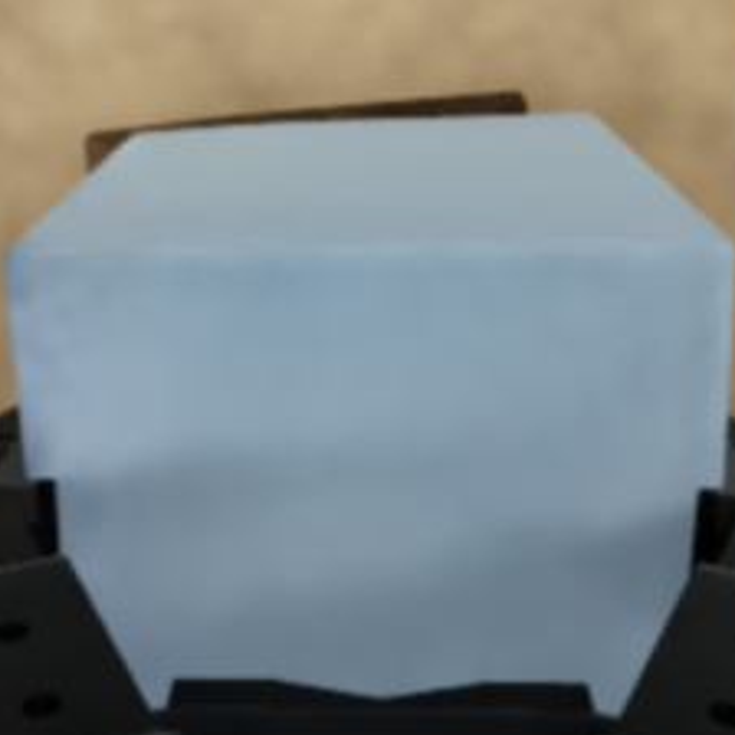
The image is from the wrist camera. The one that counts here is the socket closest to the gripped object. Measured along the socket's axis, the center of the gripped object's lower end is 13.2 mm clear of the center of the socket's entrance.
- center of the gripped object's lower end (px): (368, 346)
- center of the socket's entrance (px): (323, 337)
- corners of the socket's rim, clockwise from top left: (83, 125), (526, 90), (561, 547), (120, 581)
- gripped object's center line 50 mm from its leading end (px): (371, 491)
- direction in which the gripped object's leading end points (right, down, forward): [0.00, -0.27, 0.96]
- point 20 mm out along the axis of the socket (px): (318, 347)
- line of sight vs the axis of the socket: 5°
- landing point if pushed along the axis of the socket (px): (368, 340)
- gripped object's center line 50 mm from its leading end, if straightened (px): (366, 380)
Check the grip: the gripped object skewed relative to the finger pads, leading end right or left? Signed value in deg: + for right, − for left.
0
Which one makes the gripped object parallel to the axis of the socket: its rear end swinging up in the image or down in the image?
up
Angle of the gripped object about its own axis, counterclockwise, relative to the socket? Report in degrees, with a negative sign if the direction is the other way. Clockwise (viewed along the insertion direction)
-3
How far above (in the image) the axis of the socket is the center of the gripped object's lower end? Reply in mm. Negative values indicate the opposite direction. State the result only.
-0.4
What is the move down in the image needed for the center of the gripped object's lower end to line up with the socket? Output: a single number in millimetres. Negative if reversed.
-0.4
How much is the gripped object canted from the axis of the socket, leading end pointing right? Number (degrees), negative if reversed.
-1
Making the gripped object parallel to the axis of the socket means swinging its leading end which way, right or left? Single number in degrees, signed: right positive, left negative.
1
